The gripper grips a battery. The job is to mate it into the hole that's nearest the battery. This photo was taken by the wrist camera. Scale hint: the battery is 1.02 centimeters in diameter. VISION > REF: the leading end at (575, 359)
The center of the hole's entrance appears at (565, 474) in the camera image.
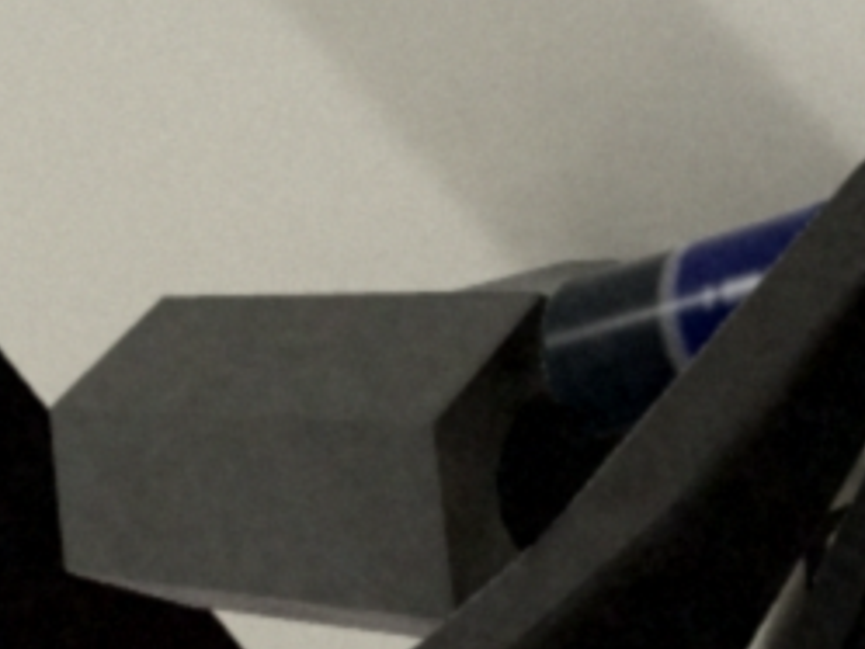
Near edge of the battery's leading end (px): (525, 352)
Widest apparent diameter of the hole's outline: 187 px
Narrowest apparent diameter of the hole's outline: 129 px
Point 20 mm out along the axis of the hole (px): (787, 488)
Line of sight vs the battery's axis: 54°
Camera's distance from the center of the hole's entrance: 15.4 cm
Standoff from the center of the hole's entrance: 3.2 mm
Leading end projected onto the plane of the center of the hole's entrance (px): (543, 359)

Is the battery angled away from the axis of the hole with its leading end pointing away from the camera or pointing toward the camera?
Toward

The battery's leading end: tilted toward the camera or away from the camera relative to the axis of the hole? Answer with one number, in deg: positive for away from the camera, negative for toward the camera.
-10

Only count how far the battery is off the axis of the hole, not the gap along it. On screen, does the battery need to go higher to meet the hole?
No

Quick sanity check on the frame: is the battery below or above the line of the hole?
Above

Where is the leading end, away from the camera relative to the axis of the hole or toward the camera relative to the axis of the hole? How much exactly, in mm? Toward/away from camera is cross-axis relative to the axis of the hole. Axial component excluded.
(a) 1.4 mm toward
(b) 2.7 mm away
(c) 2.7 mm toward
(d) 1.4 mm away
c

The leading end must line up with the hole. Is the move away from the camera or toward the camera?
Away

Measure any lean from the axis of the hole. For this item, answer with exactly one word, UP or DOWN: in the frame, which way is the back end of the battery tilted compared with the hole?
UP

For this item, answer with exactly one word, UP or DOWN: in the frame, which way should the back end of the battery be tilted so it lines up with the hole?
DOWN
